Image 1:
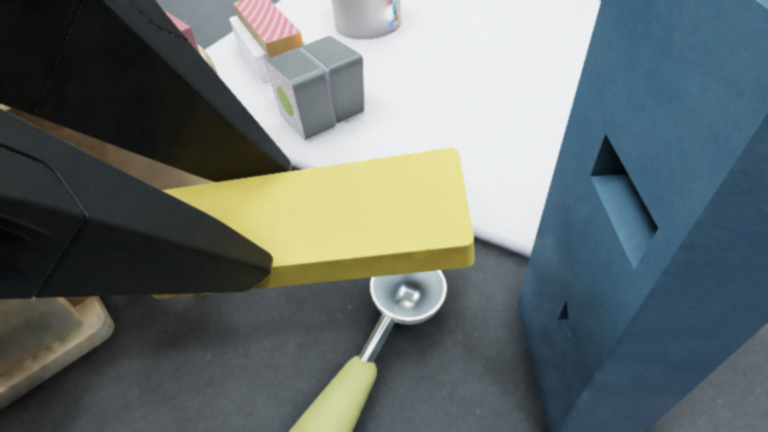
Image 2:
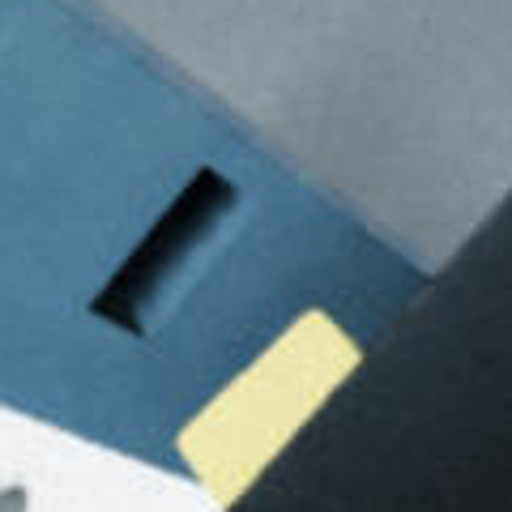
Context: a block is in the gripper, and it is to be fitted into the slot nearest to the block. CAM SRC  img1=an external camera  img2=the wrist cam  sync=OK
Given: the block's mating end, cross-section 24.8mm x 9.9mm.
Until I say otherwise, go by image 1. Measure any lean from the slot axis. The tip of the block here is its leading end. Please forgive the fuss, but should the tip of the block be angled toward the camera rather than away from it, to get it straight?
No
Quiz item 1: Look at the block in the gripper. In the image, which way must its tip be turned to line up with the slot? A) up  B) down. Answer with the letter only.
B
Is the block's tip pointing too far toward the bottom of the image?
No
